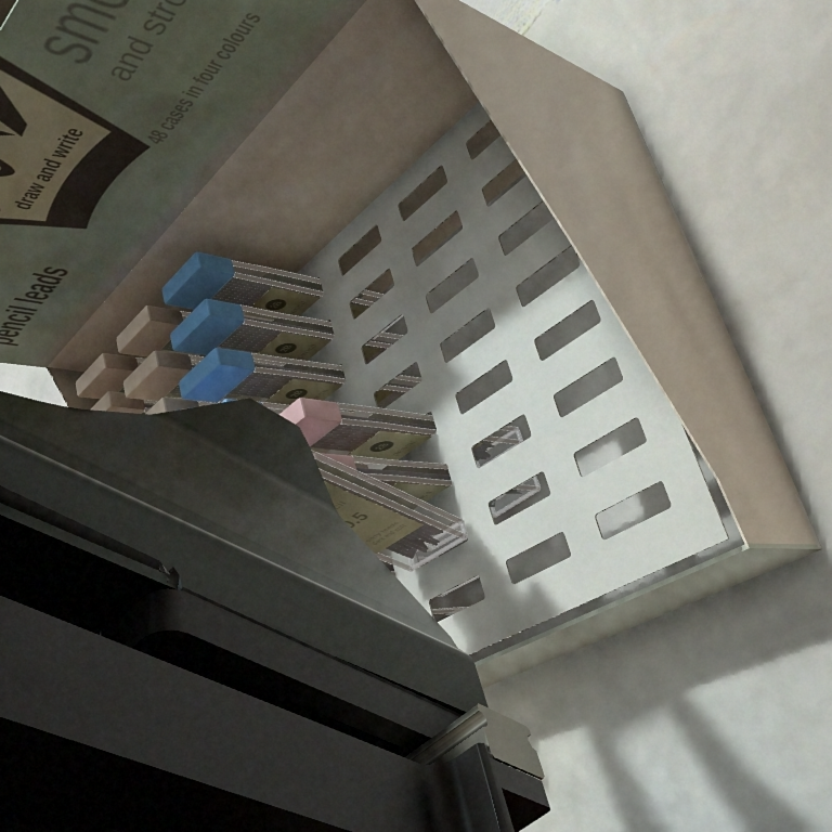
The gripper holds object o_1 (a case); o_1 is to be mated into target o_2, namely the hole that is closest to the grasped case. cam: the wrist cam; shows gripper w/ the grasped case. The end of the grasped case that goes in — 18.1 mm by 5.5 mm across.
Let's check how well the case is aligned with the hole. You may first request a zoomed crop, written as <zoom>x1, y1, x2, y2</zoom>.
<zoom>250, 360, 520, 630</zoom>
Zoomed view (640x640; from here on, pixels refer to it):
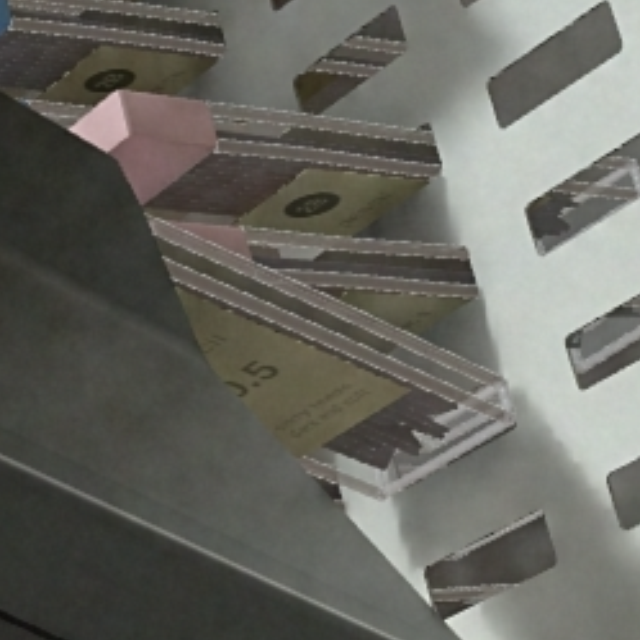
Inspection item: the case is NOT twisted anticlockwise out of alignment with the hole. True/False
False
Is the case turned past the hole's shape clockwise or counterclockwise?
counterclockwise
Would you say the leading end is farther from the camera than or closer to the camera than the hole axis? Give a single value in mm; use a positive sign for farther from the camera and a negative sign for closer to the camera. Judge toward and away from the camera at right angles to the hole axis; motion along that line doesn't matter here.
-2.3
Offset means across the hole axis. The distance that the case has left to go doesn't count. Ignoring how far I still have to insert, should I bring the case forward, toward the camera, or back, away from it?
I should bring it back.
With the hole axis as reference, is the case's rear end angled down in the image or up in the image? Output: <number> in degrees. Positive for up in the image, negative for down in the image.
15
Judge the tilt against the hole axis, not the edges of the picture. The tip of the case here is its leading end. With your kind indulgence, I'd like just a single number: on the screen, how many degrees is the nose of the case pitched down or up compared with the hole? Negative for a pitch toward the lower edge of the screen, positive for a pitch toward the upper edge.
-15°
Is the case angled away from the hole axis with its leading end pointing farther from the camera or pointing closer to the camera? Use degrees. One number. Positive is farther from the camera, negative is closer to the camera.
4
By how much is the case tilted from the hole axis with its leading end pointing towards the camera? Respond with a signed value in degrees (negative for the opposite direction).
-4
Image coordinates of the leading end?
(445, 441)
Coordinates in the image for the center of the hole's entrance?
(451, 432)
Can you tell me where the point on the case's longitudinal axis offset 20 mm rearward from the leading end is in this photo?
(310, 384)
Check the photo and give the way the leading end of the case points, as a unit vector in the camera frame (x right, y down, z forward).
[0.64, 0.35, 0.68]
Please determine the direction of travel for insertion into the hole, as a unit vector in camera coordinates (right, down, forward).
[0.72, 0.10, 0.69]
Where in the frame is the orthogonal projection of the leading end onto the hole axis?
(428, 432)
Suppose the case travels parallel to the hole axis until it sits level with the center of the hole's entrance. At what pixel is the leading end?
(467, 441)
